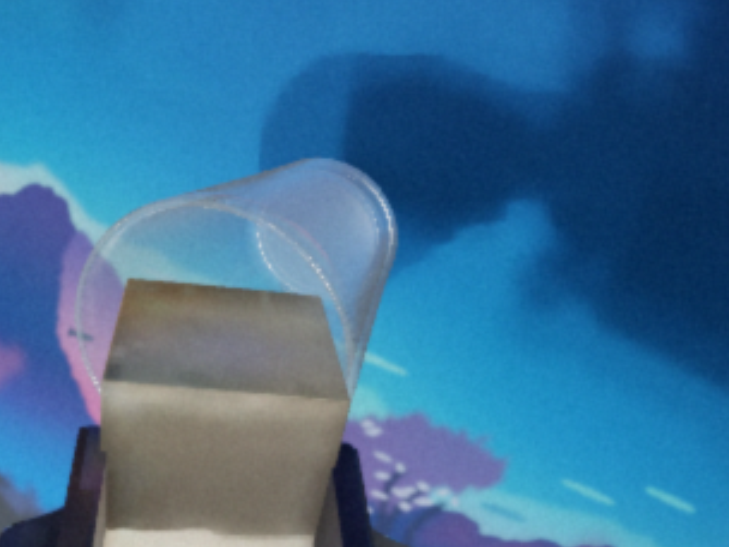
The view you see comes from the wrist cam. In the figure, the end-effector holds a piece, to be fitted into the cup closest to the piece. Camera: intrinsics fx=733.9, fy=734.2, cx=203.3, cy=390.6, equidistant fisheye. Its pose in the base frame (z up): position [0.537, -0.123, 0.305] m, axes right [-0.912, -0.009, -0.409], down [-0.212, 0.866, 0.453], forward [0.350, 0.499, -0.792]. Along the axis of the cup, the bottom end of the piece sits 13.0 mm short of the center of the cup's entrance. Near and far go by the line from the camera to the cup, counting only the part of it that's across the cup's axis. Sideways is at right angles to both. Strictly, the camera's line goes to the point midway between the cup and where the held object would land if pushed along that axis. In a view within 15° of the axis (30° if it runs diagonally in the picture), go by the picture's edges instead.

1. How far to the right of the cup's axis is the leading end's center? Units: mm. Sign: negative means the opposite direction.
6

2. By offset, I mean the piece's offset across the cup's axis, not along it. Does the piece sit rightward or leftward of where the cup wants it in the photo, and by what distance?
Rightward, 6 mm

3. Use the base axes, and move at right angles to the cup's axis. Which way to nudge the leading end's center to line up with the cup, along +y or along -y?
+y

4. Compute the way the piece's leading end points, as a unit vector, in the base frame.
[0.40, -0.04, -0.92]

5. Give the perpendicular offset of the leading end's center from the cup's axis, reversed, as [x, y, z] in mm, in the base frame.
[9.1, 1.7, 0.0]

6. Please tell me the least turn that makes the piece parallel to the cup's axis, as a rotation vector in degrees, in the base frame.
[2, 23, 0]

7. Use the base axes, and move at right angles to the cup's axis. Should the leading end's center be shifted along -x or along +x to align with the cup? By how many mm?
+x, 9 mm

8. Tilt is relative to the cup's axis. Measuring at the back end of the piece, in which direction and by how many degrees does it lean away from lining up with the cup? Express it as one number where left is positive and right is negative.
-20°

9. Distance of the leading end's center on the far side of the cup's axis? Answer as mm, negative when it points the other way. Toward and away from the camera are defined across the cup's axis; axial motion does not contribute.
-7

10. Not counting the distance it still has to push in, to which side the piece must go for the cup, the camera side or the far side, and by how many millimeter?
To the far side, 7 mm.

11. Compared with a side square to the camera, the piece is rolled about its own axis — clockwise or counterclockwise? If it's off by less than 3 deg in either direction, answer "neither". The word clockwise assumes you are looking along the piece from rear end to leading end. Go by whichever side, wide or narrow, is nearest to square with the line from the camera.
Clockwise

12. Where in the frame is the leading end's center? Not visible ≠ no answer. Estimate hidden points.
(215, 370)

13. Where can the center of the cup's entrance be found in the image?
(203, 350)

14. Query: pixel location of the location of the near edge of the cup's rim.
(297, 252)

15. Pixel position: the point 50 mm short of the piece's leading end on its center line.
(214, 488)

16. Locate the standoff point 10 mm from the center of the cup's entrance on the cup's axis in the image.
(189, 364)

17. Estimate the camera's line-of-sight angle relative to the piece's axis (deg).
31 deg

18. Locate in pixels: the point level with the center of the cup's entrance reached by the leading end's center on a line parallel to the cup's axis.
(232, 350)

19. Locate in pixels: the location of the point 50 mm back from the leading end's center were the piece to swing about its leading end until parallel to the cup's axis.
(124, 468)

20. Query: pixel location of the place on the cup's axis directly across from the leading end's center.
(184, 369)

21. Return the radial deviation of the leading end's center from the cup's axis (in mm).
9 mm
